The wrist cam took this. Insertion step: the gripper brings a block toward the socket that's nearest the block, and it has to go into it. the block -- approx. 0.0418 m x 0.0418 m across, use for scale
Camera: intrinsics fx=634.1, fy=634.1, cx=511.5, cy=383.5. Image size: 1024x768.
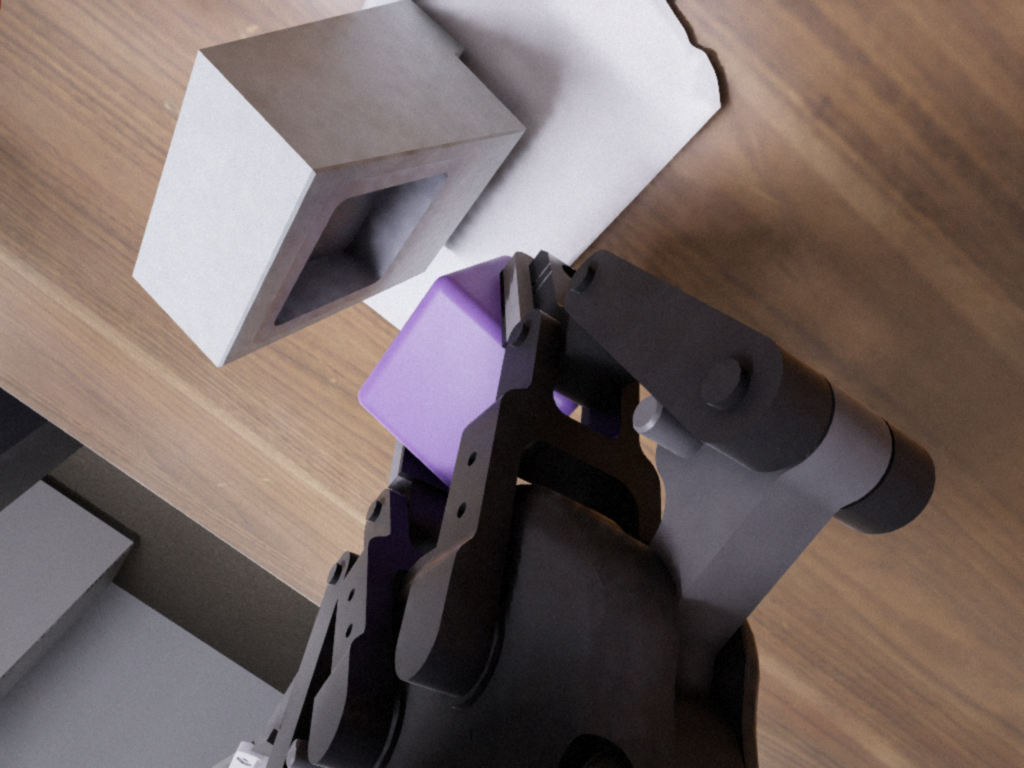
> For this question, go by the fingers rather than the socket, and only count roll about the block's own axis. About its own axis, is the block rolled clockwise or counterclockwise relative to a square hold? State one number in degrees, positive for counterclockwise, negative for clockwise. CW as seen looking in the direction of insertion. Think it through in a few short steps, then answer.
Across its leading end, its midline runs from (393, 374) to (475, 260)
Square in the fingers, that would run from (394, 373) to (475, 260)
So it's rolled about 1° clockwise
Answer: -1
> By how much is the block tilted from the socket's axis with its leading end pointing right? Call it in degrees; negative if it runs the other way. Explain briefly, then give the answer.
Leading end at (432, 320)
20 mm back along its center line: (489, 372)
If it were straight, that would be at (485, 376)
The difference has a component of 5.2 px right
At about 3.9 px/mm, that's 5.2 / 3.9 = 1.3 mm
Its rear end leans asin(1.3 / 20) = 4° that way, so its leading end points left
Answer: -4
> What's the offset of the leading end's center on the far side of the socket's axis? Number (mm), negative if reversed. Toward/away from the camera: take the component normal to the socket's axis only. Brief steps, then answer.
Leading end at (432, 320), socket at (363, 248)
Gap along the axis ≈ 25.8 mm
Pushed straight in, it lands at (364, 248)
Its miss has a component of 0.9 px farther from the camera
Scale that way ≈ 1.34 px/mm
Offset = 0.9 / 1.34 = 0.7 mm
Answer: 0.7
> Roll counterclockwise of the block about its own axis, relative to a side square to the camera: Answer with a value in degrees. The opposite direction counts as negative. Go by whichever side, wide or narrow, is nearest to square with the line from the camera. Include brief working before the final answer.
Across its leading end, its midline runs from (393, 374) to (475, 260)
Square to the camera, that would run from (378, 378) to (485, 262)
So it's rolled about 28° counterclockwise
Answer: 28
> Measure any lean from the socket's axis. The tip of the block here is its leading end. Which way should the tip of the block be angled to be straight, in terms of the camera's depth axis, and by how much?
Toward the camera, 2°
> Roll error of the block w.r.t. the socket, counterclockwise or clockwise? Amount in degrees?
clockwise, 10°
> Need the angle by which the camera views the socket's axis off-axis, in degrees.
71°
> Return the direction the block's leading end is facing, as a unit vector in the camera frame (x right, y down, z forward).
[-0.74, -0.67, 0.07]
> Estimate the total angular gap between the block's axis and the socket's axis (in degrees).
4°
